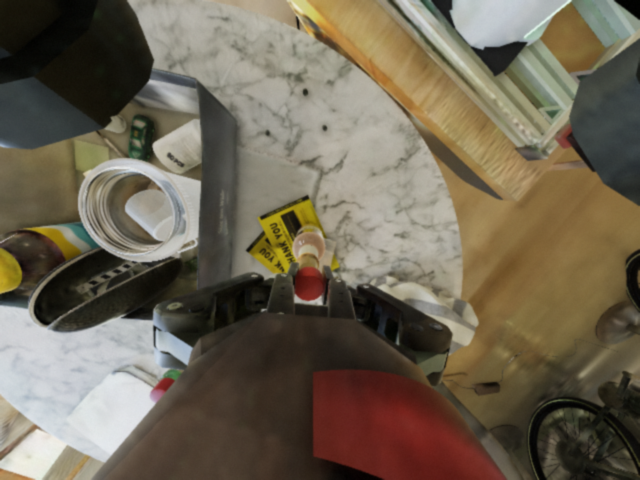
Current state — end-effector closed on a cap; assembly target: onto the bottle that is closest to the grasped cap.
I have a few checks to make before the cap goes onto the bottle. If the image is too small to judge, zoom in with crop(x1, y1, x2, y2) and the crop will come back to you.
crop(250, 220, 350, 320)
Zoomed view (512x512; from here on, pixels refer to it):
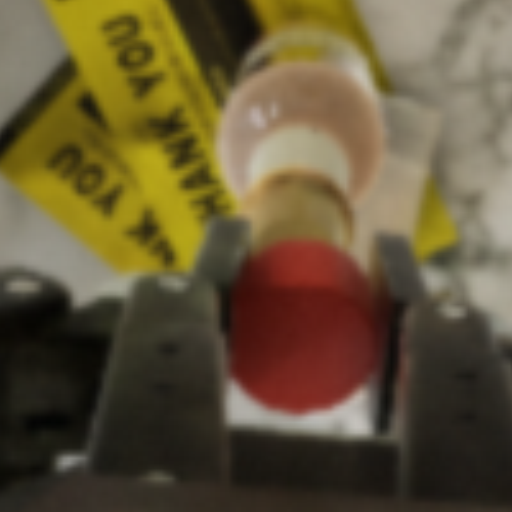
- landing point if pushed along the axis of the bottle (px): (304, 226)
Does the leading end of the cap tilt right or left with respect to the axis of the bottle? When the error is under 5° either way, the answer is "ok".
ok
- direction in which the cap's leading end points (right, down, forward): [-0.03, -0.35, 0.93]
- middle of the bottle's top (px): (293, 259)
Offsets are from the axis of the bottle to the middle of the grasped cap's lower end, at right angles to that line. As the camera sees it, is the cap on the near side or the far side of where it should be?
the near side
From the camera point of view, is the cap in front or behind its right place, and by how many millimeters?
In front, 7.1 mm
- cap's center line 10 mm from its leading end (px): (301, 334)
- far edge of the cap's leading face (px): (300, 360)
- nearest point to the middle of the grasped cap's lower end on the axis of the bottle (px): (289, 339)
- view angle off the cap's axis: 32°
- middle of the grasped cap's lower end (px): (302, 300)
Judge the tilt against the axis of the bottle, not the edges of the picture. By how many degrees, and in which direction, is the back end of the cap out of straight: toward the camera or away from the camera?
8°, away from the camera
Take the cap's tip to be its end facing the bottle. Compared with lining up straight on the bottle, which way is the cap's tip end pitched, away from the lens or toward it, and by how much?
Toward the lens, 8°
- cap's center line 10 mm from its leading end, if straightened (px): (301, 327)
